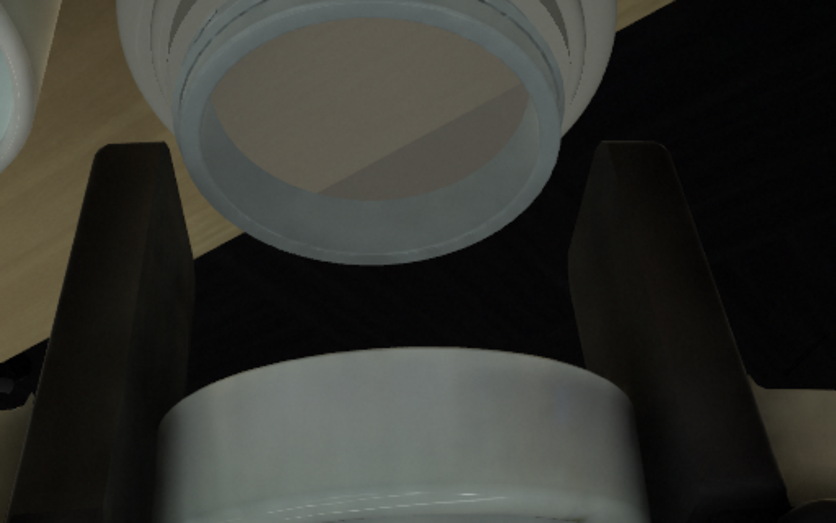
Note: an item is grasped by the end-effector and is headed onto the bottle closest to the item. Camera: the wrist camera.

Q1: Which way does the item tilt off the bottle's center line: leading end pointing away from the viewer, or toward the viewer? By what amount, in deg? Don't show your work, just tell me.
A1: 8 deg toward

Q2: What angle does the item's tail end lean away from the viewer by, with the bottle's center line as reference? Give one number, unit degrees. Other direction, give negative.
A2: 8

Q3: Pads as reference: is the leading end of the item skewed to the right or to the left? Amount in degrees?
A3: 0 deg

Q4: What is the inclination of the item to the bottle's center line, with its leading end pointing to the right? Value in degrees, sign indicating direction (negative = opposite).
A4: -1

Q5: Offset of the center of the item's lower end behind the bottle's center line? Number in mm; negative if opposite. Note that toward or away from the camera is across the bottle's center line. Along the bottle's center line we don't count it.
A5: 12.2

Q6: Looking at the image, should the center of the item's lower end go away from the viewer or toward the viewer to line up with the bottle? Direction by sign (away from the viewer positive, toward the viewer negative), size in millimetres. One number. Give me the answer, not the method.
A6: -12.2

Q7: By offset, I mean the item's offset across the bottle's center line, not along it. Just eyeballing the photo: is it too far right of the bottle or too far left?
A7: It's too far right.

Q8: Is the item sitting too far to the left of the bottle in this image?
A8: No

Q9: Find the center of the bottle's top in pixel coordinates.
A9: [372, 155]

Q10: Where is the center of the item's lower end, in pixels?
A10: [398, 436]

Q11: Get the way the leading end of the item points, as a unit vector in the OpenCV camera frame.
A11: [-0.05, -0.88, 0.48]

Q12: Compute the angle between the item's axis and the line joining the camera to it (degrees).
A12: 73

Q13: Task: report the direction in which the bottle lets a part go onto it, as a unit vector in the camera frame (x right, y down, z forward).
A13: [-0.04, -0.80, 0.59]

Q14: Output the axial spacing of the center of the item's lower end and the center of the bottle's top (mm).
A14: 21.6

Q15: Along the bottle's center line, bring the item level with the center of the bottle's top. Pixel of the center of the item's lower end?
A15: [392, 238]

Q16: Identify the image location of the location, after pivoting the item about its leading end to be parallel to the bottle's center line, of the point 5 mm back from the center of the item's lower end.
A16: [399, 491]
